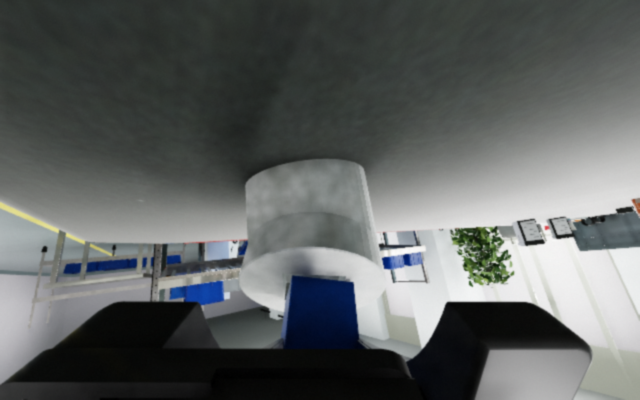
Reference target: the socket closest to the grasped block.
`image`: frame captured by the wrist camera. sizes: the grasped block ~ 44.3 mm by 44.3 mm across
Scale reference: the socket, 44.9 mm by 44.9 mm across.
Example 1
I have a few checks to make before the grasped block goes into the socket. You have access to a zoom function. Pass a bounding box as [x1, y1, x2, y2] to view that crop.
[260, 240, 410, 390]
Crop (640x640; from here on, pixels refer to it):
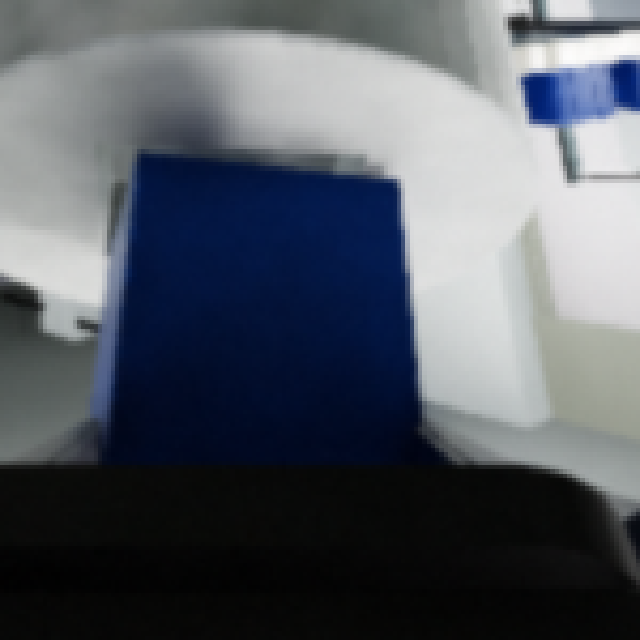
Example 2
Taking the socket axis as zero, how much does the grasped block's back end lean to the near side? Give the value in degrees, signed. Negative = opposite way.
-0.6
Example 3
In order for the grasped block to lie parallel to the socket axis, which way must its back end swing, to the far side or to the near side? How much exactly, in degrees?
near side, 0.6 degrees
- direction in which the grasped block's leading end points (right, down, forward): [0.01, -0.70, 0.72]
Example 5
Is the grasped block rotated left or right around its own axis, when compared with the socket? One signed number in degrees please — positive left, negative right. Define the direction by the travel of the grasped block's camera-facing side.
-7.9
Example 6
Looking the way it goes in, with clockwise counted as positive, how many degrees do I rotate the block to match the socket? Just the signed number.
-7.9
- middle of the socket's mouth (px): (225, 209)
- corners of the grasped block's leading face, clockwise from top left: (137, 149), (401, 179), (330, 278), (108, 256)
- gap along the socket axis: 2 mm
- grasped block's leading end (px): (244, 220)
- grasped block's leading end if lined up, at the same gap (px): (224, 219)
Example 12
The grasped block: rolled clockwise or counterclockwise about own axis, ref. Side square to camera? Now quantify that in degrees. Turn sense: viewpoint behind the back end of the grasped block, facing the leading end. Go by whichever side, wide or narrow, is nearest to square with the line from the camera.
clockwise, 11.2 degrees
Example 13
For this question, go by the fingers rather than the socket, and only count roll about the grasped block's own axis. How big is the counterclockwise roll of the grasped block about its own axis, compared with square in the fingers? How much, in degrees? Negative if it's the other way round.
-12.0
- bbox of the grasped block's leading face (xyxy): [108, 149, 401, 278]
